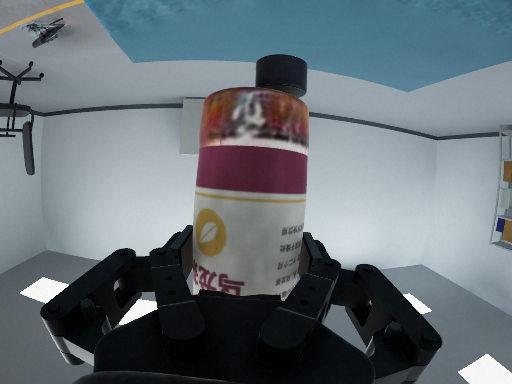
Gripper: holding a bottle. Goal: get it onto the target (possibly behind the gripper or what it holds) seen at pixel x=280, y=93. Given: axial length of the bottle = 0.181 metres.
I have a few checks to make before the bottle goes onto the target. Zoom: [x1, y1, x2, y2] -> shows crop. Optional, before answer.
[140, 40, 410, 310]
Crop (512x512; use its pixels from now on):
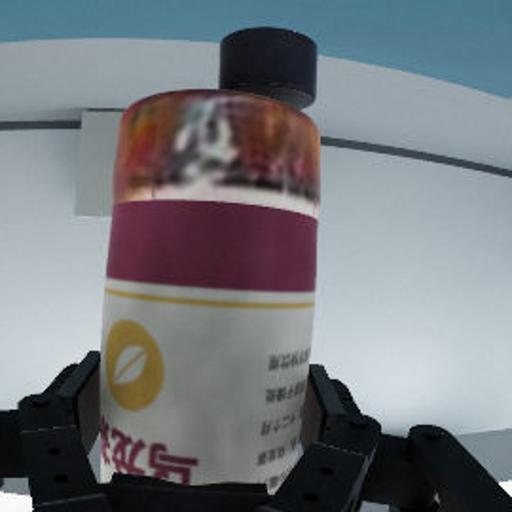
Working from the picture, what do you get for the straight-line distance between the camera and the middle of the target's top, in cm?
14.5 cm
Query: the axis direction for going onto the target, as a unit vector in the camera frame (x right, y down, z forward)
[0.06, -0.99, -0.11]
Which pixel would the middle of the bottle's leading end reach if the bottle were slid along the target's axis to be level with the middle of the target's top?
(221, 102)
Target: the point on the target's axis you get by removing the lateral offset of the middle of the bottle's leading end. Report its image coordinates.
(266, 117)
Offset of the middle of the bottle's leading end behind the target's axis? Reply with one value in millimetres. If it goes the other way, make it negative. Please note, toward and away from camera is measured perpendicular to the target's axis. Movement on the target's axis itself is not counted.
5.0
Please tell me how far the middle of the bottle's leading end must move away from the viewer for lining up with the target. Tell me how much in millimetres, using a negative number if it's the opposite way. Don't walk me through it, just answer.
-5.0
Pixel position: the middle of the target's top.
(266, 101)
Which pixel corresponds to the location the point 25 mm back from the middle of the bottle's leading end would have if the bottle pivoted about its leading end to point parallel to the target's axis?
(215, 195)
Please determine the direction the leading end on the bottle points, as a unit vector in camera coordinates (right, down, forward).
[0.07, -1.00, -0.05]
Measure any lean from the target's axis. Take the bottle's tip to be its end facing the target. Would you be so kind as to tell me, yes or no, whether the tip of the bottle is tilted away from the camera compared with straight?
Yes
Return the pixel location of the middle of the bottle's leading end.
(220, 118)
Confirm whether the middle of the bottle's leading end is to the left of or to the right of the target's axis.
left
